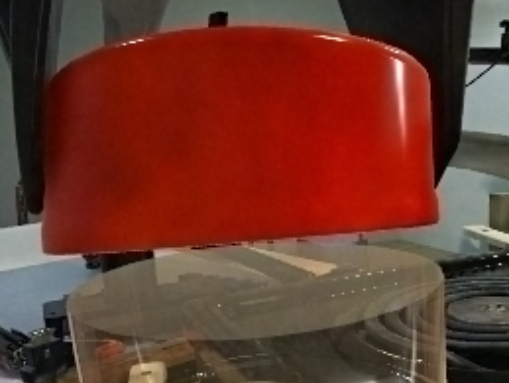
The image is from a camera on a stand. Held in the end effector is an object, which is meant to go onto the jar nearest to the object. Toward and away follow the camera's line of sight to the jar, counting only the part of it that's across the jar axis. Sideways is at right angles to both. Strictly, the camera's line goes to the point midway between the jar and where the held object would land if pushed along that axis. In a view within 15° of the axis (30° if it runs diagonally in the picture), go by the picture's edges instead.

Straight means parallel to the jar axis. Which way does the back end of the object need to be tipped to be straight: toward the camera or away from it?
The back end needs to be tipped toward the camera.
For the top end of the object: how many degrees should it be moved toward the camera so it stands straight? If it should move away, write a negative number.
+8°
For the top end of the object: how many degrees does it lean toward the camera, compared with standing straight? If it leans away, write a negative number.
-8°
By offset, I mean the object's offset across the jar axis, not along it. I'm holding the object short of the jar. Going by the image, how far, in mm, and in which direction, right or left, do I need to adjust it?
1.4 mm, right
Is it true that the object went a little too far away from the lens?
Yes
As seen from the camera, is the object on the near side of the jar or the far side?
far
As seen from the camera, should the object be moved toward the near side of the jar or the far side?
near
